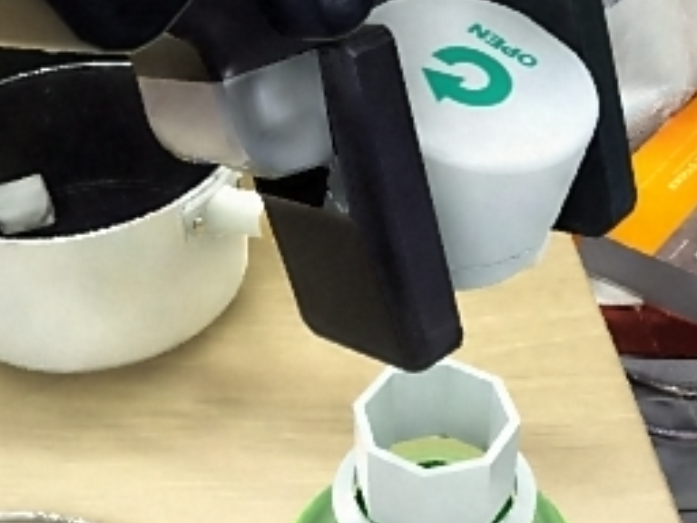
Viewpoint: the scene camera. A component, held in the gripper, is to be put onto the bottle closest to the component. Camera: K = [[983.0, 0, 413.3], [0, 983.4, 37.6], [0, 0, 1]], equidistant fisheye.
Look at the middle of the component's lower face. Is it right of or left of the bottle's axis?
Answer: Left
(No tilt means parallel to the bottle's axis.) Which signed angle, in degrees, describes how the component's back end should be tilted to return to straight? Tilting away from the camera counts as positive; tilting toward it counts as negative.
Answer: +12°
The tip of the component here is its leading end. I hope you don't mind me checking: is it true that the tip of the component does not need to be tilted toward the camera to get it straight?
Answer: No
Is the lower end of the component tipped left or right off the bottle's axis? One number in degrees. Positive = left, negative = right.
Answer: 12
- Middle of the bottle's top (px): [435, 413]
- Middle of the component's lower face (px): [433, 195]
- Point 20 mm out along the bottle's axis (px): [438, 312]
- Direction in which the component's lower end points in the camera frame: [-0.21, 0.77, 0.60]
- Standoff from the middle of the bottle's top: 39.1 mm
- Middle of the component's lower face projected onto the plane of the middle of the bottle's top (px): [429, 412]
